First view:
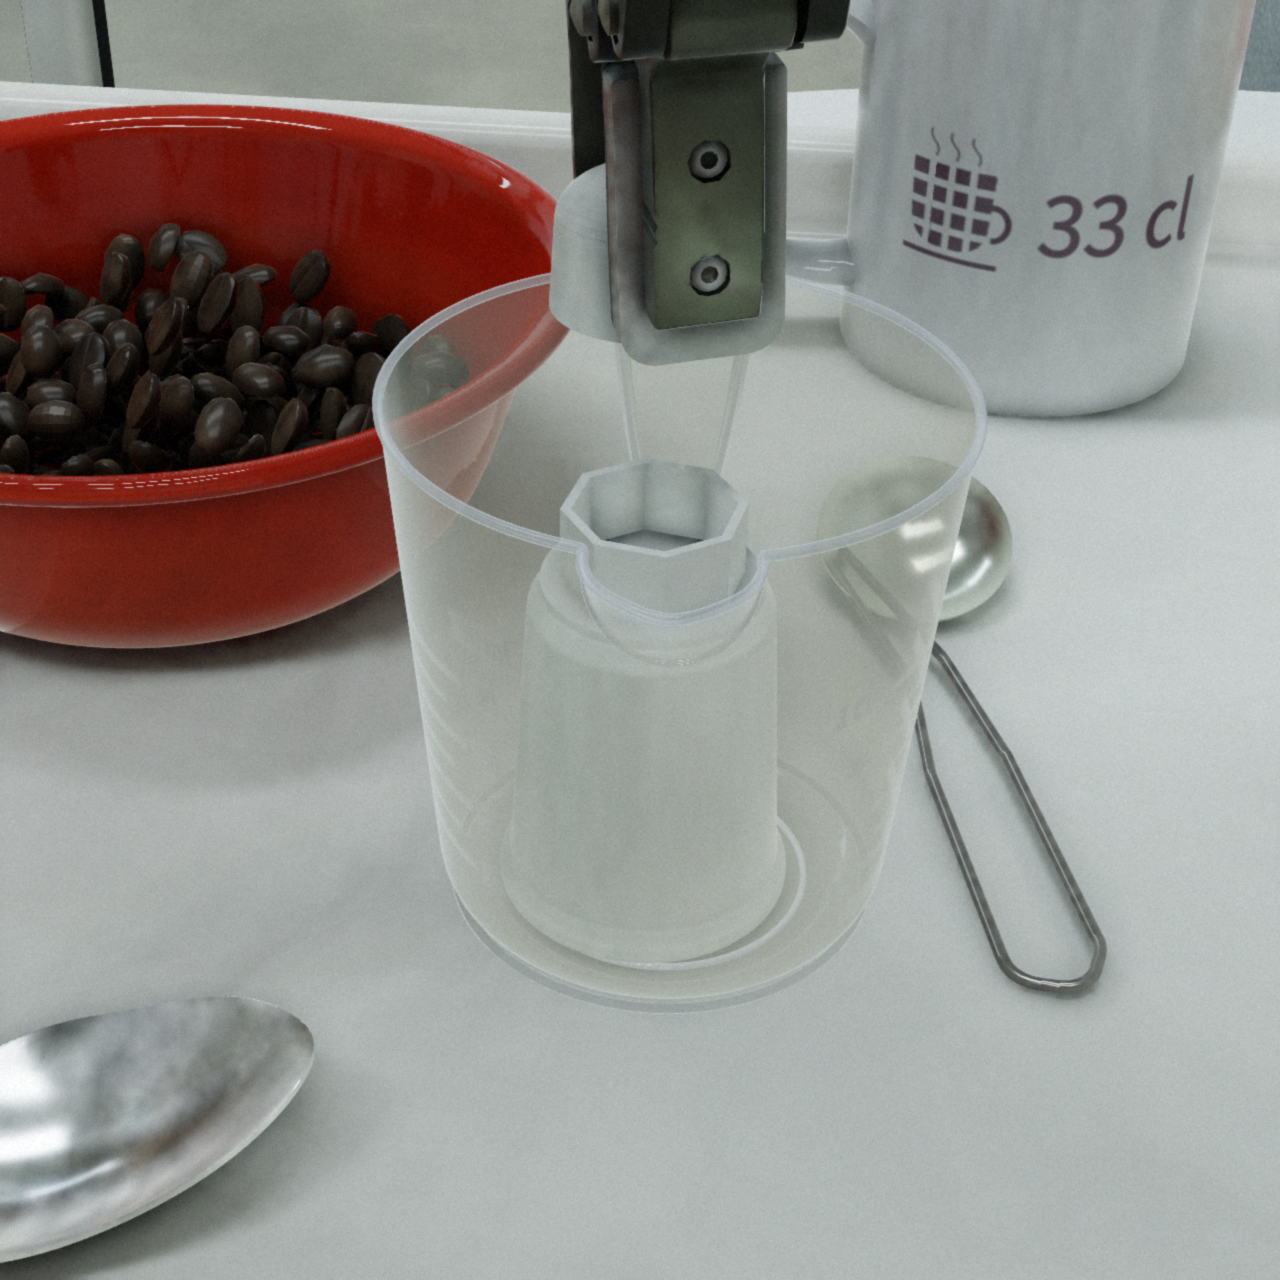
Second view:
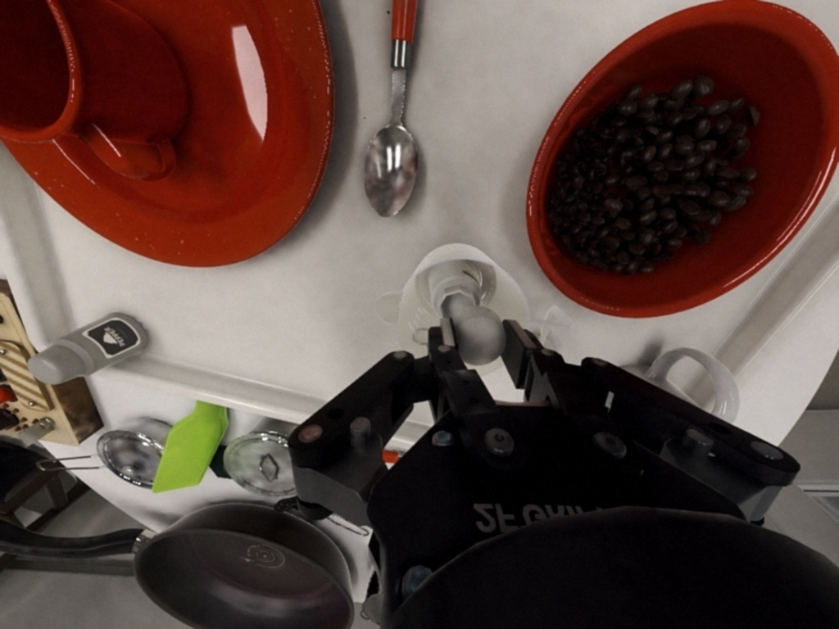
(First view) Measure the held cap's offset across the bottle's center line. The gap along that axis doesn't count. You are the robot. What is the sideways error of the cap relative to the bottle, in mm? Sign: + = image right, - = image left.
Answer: +0.7 mm

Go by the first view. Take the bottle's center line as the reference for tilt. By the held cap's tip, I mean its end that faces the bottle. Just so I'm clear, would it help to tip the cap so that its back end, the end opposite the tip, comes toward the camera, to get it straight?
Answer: Yes

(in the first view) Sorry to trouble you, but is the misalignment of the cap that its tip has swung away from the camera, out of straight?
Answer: No

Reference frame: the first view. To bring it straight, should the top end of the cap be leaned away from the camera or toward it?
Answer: Lean it 3 degrees toward the camera.

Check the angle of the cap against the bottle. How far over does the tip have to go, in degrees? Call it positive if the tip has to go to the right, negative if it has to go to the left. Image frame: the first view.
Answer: -4°

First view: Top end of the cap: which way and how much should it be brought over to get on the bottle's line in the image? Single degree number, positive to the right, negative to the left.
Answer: 4°

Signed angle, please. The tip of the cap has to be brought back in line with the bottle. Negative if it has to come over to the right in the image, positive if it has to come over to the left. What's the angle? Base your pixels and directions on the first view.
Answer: 4°

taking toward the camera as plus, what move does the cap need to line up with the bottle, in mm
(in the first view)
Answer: +9.5 mm

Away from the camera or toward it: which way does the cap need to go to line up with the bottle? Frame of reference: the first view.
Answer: toward

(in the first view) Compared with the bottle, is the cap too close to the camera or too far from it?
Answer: Too far
